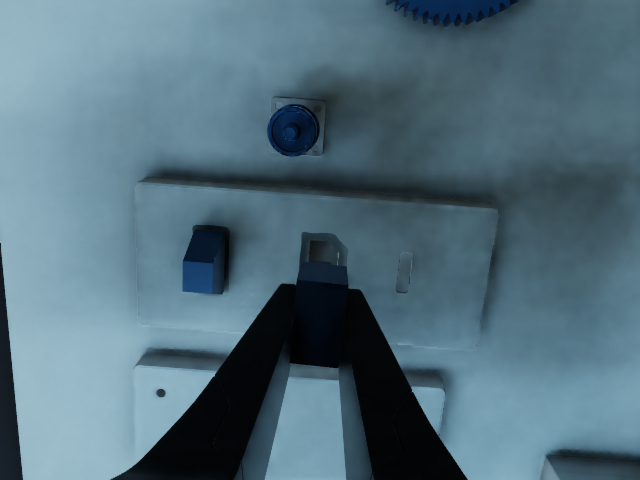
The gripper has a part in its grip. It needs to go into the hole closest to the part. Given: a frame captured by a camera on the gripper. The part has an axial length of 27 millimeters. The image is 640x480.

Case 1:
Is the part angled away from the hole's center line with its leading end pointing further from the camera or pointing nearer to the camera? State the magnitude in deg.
3 degrees further

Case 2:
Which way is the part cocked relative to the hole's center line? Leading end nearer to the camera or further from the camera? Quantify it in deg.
3 degrees further

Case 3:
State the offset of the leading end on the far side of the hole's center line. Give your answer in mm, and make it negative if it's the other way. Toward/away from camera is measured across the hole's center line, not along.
-2
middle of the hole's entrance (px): (322, 268)
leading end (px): (320, 289)
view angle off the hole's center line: 18 degrees
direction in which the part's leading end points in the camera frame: [0.03, -0.22, 0.98]
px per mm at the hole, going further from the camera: 2.9
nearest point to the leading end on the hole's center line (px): (320, 295)
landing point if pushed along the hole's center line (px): (322, 262)
